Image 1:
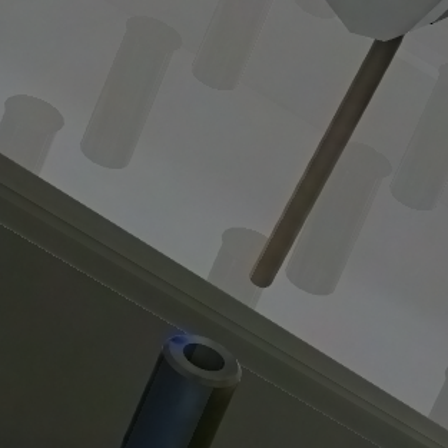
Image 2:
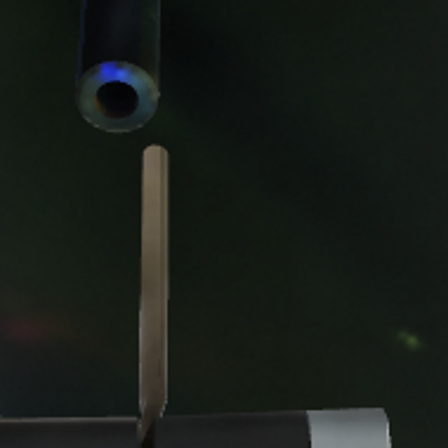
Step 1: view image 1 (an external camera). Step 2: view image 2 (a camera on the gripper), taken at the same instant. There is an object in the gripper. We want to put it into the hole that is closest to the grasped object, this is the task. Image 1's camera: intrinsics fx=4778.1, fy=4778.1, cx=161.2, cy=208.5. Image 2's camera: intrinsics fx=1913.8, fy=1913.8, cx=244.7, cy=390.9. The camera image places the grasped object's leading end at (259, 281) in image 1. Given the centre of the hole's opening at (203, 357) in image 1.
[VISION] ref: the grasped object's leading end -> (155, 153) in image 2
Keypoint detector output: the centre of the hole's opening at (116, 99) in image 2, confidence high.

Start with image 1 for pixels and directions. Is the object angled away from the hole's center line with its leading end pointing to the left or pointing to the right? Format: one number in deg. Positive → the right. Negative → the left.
-4
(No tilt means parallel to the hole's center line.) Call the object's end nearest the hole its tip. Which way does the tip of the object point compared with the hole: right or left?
Left
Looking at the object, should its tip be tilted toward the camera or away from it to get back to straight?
toward
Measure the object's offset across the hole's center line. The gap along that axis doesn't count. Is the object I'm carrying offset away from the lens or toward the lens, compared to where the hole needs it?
It's offset away from the lens.
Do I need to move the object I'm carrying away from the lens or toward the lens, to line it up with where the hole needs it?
I need to move it toward the lens.
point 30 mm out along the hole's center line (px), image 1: (331, 62)
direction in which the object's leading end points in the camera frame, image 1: [-0.39, 0.75, 0.54]
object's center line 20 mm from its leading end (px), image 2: (153, 329)
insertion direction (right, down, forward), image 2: [-0.03, -0.67, 0.75]
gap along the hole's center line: 7 mm
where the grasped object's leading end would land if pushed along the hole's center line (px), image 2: (156, 103)
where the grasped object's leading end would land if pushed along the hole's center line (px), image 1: (229, 349)
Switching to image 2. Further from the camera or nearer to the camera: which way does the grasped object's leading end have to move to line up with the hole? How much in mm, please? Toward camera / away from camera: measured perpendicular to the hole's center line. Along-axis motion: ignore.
0 mm
